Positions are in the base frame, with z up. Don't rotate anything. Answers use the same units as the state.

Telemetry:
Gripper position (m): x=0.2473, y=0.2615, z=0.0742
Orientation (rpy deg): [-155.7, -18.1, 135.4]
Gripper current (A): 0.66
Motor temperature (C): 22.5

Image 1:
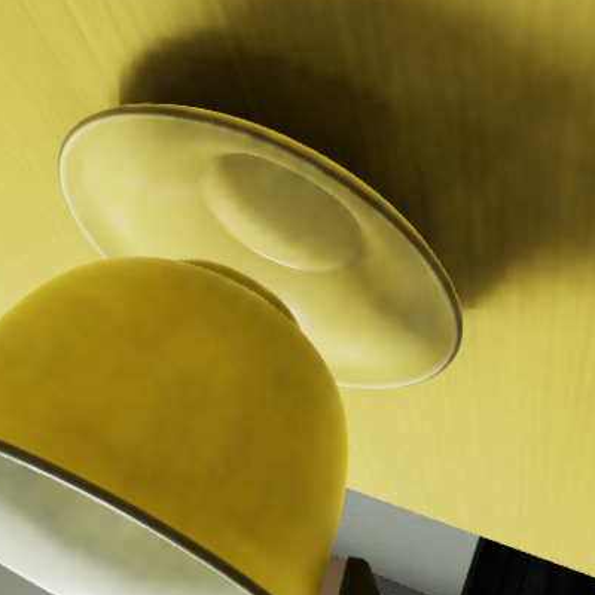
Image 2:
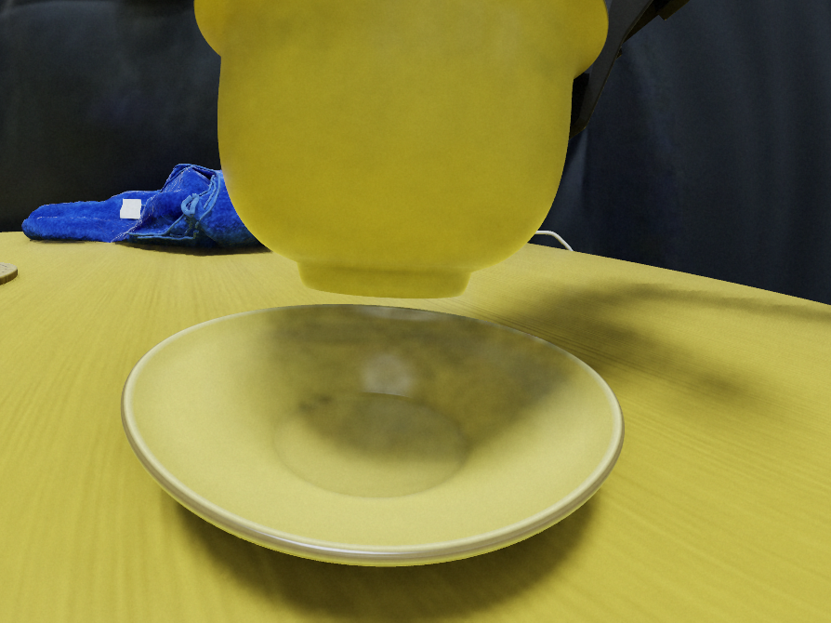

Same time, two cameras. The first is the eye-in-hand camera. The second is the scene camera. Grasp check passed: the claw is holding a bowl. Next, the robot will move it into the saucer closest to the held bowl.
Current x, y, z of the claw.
x=0.2473, y=0.2615, z=0.0742
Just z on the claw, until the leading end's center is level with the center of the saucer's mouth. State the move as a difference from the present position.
x=0.0000, y=0.0000, z=-0.0139
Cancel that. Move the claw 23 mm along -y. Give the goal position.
x=0.2473, y=0.2385, z=0.0742
